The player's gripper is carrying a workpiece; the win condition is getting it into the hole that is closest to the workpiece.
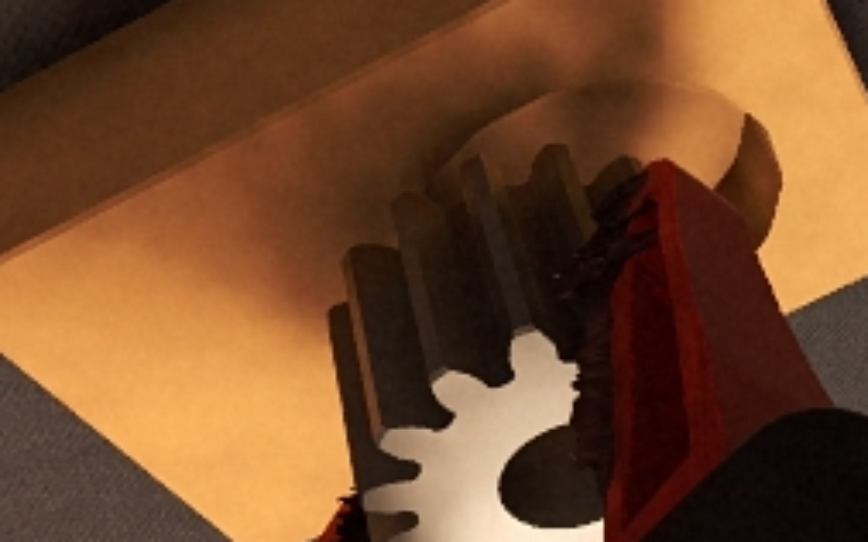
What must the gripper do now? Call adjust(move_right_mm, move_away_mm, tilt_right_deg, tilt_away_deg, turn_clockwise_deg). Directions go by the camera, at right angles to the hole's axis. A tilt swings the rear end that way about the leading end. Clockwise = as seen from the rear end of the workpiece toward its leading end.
adjust(10.4, 2.9, -1, 5, 0)

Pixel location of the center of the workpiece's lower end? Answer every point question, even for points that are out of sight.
[522, 296]

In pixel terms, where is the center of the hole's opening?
[598, 225]

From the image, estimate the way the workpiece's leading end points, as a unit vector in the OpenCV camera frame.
[-0.21, -0.59, 0.78]

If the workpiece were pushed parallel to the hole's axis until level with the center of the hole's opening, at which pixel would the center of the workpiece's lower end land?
[505, 237]
